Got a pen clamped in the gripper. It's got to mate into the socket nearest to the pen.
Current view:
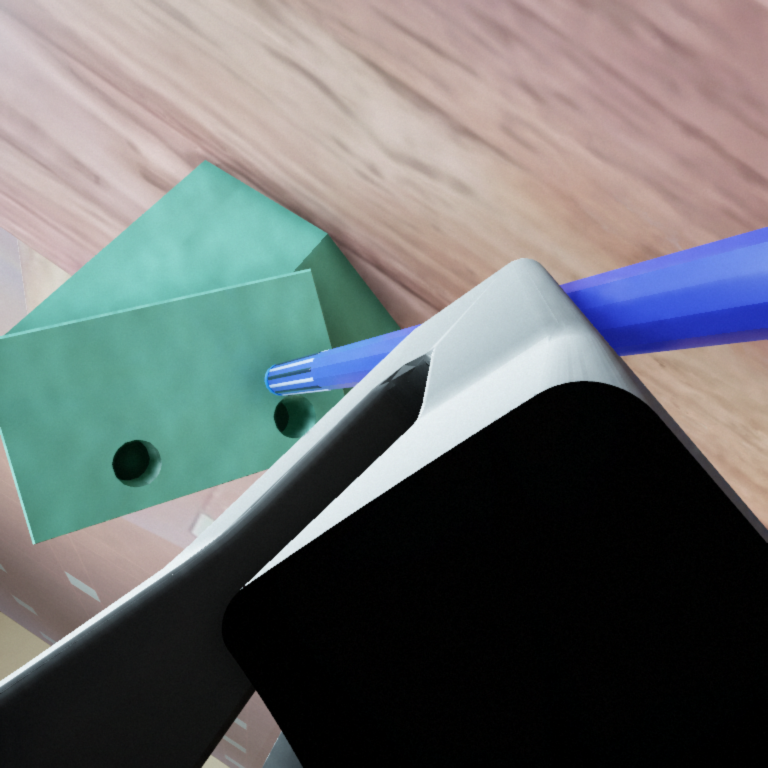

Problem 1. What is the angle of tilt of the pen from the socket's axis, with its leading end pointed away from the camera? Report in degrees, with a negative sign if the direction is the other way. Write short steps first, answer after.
If it were straight, the pen would be seen about 16° from end-on
It's seen about 13° from end-on
Its back end leans 16 - 13 = 3° closer to the camera, so its leading end points farther from the camera
Answer: 3
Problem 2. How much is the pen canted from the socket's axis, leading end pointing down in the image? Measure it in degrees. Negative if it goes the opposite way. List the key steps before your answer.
Leading end at [278, 379]
50 mm back along its center line: [354, 364]
If it were straight, that would be at [368, 362]
The difference has a component of 1.3 px down in the image
At about 6.62 px/mm, that's 1.3 / 6.62 = 0.2 mm
Its back end leans asin(0.2 / 50) = 0° that way
Answer: 0
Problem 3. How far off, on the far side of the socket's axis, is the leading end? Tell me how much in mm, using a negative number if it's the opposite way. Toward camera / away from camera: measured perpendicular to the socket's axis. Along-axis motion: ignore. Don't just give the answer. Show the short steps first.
Leading end at [278, 379], socket at [295, 416]
Gap along the axis ≈ 2.6 mm
Pushed straight in, it lands at [275, 380]
Its miss has a component of 15.3 px closer to the camera
Scale that way ≈ 4.51 px/mm
Offset = 15.3 / 4.51 = 3.4 mm
Answer: -3.4
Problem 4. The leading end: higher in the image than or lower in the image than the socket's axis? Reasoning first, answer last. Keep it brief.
Leading end at [278, 379], socket at [295, 416]
Gap along the axis ≈ 2.6 mm
Pushed straight in, it lands at [275, 380]
Its miss has a component of 37.9 px up in the image
Scale that way ≈ 4.66 px/mm
Offset = 37.9 / 4.66 = 8.1 mm
Answer: Higher
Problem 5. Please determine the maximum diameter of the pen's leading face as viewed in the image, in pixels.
32
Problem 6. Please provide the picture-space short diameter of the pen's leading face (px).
31
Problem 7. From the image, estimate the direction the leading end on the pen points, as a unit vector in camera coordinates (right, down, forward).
[-0.36, 0.04, 0.93]
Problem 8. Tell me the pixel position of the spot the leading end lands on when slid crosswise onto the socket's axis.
[298, 416]
